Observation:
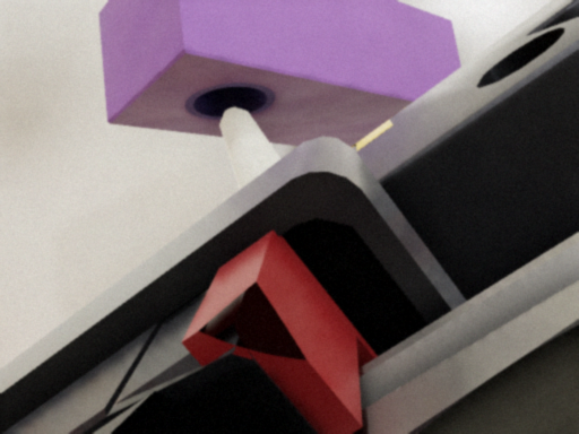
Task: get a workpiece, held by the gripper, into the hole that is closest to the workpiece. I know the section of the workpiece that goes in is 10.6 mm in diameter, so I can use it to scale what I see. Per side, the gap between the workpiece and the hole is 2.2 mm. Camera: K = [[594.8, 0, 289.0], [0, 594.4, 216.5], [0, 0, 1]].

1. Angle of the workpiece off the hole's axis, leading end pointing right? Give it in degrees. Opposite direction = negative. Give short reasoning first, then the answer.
Leading end at (230, 111)
10 mm back along its center line: (250, 152)
If it were straight, that would be at (236, 157)
The difference has a component of 15.2 px right
At about 5.0 px/mm, that's 15.2 / 5.0 = 3.0 mm
Its tail end leans asin(3.0 / 10) = 17° that way, so its leading end points left
=> -17
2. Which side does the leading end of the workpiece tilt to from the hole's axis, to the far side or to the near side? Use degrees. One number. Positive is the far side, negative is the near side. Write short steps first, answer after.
If it were straight, the workpiece would be seen about 68° from end-on
It's seen about 65° from end-on
Its tail end leans 68 - 65 = 3° to the near side, so its leading end points to the far side
=> 3
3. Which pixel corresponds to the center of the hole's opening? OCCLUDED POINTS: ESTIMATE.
(230, 102)
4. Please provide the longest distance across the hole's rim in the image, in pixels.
74 px
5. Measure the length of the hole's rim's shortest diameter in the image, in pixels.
29 px
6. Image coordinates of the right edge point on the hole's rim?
(267, 98)
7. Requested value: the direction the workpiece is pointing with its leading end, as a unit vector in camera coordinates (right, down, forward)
[-0.43, -0.87, 0.23]
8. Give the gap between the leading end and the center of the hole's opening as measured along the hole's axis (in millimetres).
2.0 mm
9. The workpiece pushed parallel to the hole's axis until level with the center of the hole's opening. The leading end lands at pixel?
(229, 102)
